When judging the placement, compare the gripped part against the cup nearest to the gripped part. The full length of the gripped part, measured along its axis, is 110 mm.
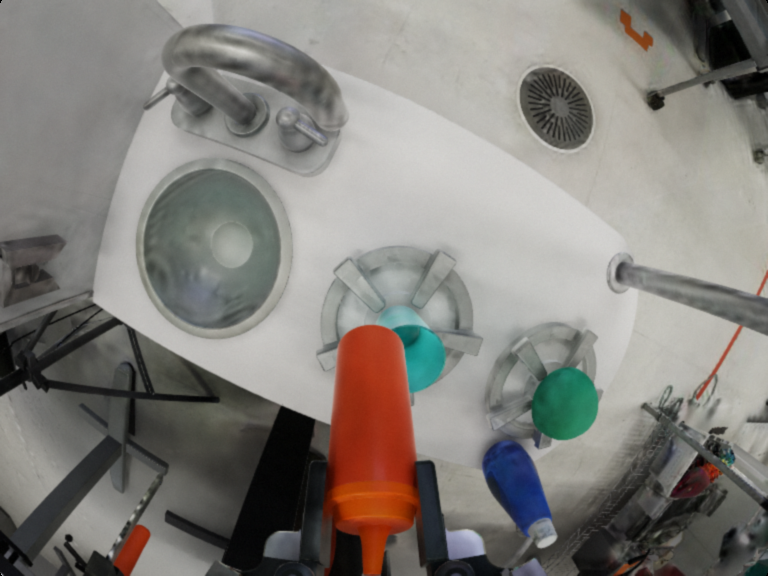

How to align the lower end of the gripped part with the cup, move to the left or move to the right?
right
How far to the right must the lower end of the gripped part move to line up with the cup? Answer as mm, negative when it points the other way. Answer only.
20
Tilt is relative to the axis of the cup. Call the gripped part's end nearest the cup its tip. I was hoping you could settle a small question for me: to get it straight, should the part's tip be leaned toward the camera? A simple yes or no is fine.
No
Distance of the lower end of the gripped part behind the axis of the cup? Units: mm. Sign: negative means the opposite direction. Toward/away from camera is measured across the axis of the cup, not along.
-24
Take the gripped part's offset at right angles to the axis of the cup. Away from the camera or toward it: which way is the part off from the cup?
toward
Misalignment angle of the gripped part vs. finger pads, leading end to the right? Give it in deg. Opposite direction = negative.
-2
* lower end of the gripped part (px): (370, 350)
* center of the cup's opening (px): (408, 360)
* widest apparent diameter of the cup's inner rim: 72 px
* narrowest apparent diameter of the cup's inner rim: 64 px
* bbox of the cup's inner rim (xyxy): [373, 326, 443, 391]
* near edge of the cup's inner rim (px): (402, 327)
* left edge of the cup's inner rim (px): (373, 367)
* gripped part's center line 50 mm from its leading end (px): (374, 426)
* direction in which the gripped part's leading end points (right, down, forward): [-0.07, -0.48, 0.87]
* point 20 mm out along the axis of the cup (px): (413, 374)
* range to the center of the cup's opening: 21.1 cm
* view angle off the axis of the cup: 25°
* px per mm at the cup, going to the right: 1.6
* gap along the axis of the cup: 30 mm
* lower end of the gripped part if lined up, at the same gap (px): (415, 382)
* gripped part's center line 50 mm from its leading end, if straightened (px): (373, 399)
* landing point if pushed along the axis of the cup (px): (369, 331)
